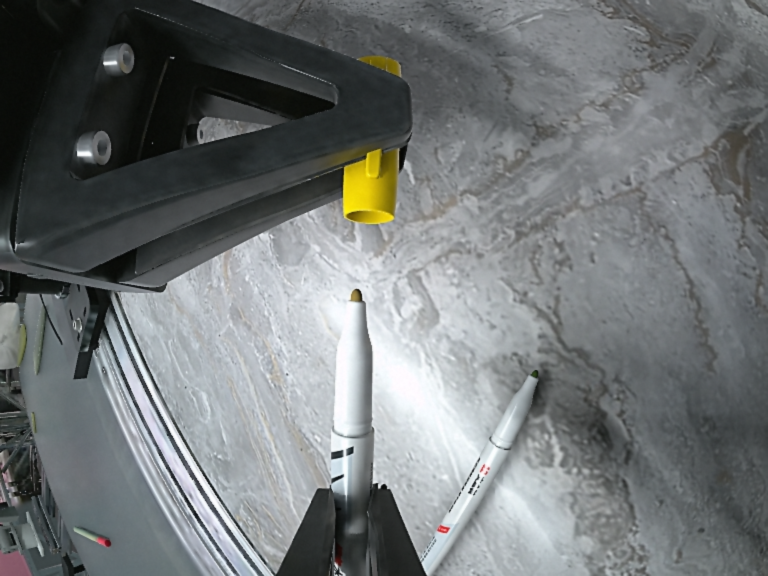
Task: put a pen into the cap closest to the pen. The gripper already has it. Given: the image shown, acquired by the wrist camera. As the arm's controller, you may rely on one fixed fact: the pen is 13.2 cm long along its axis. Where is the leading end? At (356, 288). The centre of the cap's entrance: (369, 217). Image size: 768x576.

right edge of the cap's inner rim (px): (391, 218)

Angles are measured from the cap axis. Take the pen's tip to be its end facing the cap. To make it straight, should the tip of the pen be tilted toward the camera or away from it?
The tip should be tilted 9° away from the camera.

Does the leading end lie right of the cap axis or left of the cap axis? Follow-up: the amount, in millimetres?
left, 2.0 mm

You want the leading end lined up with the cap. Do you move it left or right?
right
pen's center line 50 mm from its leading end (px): (351, 492)
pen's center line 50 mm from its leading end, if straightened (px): (350, 508)
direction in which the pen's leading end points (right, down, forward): [0.04, -1.00, -0.06]
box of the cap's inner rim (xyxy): [346, 210, 391, 223]

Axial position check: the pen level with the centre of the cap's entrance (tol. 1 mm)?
no

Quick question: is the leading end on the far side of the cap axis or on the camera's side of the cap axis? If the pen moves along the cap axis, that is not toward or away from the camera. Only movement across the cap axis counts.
far side

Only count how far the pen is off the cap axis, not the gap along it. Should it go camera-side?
Yes.
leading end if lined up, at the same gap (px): (366, 287)
